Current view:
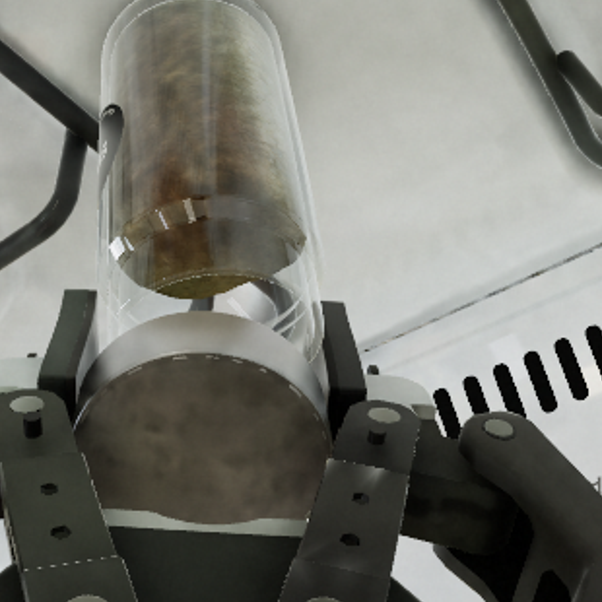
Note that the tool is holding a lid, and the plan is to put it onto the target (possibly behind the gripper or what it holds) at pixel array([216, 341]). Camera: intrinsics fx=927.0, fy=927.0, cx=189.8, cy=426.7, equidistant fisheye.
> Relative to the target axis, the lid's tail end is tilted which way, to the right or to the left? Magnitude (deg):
Left, 2°
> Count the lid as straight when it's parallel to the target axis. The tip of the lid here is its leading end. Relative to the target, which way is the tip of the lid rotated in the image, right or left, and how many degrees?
Right, 2 degrees
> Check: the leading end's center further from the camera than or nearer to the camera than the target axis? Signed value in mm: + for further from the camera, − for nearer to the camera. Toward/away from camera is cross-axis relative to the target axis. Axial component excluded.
7.9
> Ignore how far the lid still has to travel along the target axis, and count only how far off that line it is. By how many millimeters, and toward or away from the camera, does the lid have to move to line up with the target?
7.9 mm toward the camera.
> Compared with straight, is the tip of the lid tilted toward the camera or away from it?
The tip is tilted 23° away from the camera.
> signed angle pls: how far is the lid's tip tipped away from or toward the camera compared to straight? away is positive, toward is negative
+23°
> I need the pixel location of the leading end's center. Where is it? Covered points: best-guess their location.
(201, 420)
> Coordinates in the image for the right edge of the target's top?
(325, 333)
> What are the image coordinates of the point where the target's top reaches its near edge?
(212, 267)
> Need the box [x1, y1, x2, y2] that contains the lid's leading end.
[76, 309, 325, 515]
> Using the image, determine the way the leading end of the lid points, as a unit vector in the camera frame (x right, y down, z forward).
[0.02, -0.57, 0.82]
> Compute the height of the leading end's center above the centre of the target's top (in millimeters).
11.4 mm
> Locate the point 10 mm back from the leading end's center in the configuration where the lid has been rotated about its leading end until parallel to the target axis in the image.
(204, 468)
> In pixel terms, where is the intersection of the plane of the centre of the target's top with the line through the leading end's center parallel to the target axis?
(197, 368)
